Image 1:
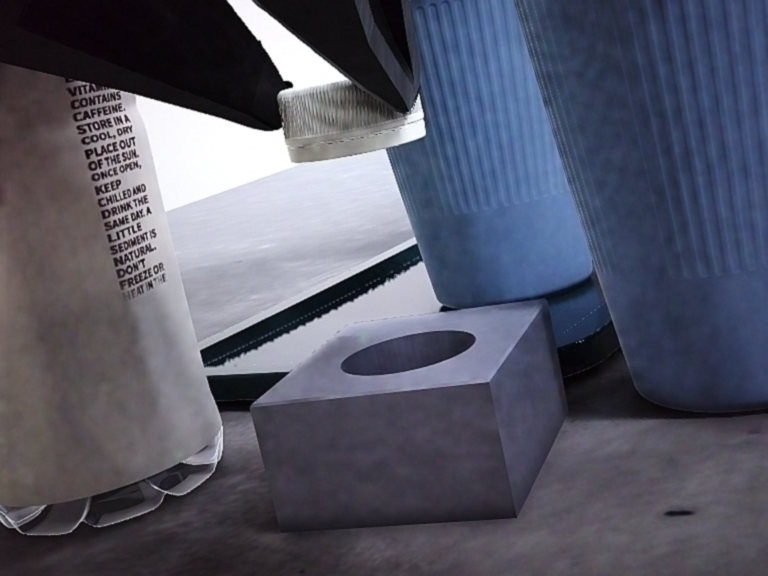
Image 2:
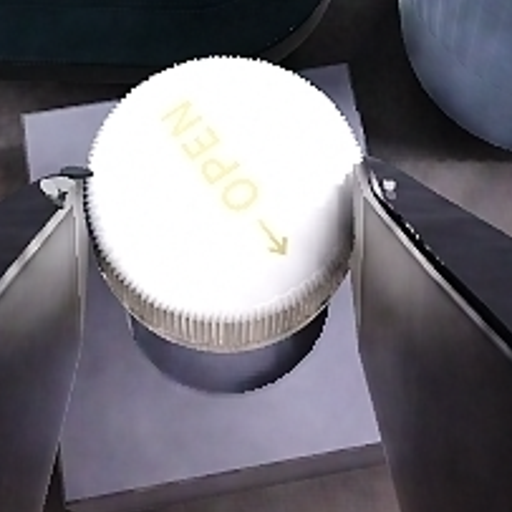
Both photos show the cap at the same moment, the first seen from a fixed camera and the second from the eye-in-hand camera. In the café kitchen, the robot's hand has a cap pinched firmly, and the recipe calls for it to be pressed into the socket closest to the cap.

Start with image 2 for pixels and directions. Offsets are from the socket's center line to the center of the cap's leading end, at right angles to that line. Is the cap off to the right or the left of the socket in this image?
The right
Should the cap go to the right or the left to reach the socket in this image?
The left
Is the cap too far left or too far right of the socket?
right
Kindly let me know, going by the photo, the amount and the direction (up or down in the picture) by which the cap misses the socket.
Down, 4.2 mm
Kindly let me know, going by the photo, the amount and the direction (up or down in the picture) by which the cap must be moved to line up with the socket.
Up, 4.2 mm
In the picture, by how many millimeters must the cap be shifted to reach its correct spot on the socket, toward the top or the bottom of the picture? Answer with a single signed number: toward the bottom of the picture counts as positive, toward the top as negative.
-4.2 mm
